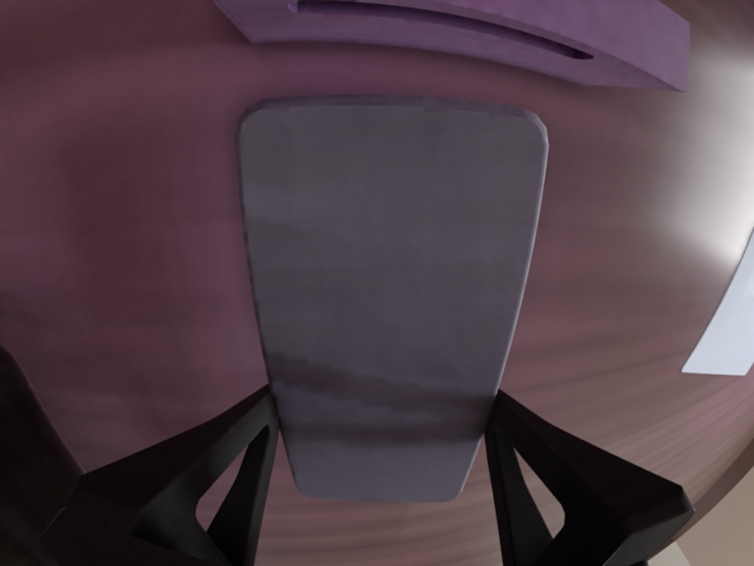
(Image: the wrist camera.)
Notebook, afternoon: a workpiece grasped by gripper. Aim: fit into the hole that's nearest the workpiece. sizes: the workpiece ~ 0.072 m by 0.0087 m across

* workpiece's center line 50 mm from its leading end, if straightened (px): (381, 298)
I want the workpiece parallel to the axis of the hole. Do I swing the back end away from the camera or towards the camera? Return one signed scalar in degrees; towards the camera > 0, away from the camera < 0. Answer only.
0
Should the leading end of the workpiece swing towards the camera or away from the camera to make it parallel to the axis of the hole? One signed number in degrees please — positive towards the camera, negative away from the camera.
0
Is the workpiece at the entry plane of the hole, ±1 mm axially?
no
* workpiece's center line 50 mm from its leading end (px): (386, 298)
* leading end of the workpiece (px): (393, 95)
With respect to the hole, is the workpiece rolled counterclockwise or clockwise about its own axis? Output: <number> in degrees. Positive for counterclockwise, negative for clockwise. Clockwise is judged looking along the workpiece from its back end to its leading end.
12
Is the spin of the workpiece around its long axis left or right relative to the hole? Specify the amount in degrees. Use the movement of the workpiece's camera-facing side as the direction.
left, 12 deg
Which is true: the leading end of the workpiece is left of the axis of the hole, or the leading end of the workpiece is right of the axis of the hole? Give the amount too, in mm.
left, 14 mm
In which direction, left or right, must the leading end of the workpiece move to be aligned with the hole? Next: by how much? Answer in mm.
right, 14 mm
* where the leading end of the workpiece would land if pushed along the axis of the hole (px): (398, 15)
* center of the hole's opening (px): (461, 22)
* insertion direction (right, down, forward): [0.05, -0.89, -0.45]
